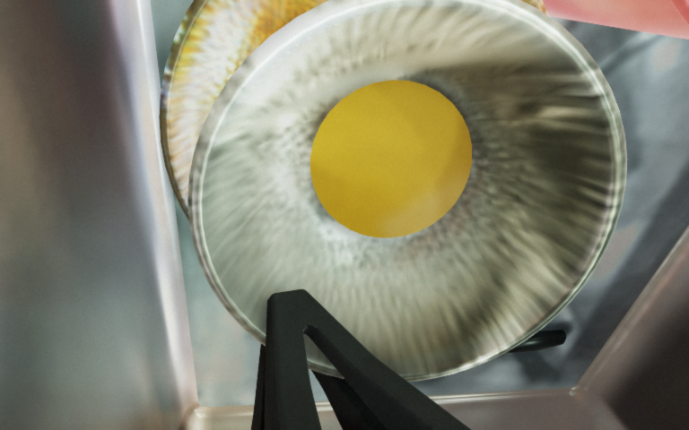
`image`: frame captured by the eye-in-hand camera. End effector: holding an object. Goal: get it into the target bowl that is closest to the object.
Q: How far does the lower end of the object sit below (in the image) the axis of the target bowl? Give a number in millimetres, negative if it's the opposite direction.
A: +2
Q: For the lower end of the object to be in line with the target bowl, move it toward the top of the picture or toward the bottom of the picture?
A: up
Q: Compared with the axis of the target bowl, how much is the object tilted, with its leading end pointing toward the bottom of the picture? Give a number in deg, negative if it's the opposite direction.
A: +4
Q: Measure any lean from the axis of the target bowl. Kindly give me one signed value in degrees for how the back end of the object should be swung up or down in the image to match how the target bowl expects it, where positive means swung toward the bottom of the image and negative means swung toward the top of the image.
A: +4°
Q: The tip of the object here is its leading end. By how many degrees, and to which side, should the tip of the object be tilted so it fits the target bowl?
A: 6° to the left
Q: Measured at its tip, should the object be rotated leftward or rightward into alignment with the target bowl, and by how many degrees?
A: Leftward, 6°
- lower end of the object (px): (382, 178)
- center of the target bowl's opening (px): (373, 160)
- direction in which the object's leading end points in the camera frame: [-0.03, -0.42, 0.91]
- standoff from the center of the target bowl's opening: 15 mm
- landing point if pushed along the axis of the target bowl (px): (374, 165)
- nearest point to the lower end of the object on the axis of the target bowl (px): (381, 172)
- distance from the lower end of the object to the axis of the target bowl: 2 mm
